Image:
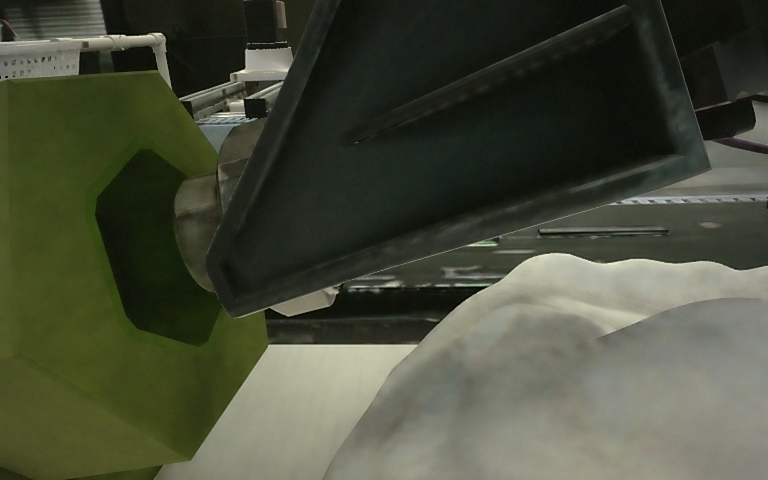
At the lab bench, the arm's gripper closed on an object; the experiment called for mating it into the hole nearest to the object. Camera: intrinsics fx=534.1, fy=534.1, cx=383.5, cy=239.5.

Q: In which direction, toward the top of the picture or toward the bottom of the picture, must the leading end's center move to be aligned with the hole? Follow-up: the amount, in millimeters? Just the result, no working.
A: Down, 1 mm

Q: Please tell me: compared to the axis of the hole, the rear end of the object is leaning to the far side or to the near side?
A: Far side

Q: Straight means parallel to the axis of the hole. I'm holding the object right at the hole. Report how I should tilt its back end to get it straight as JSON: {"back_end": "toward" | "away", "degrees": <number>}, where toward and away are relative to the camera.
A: {"back_end": "toward", "degrees": 7.9}

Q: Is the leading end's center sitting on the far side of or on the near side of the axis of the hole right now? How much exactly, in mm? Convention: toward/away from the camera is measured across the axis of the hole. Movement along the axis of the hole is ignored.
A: Far side, 4 mm

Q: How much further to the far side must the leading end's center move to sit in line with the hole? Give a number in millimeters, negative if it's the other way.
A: -4

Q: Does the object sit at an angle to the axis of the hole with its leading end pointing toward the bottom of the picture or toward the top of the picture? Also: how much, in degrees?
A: Down, 0.5°

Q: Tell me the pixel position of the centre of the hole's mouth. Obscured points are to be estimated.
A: [174, 248]

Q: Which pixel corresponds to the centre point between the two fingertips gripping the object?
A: [246, 228]

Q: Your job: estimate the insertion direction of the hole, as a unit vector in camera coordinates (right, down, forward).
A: [-0.95, 0.22, 0.23]

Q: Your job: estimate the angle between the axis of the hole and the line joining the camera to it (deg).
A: 55.8°

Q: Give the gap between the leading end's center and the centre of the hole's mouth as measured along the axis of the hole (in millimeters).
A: 5 mm

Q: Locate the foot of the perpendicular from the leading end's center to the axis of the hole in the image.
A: [192, 243]

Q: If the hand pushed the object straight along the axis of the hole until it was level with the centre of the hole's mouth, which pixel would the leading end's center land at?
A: [183, 243]
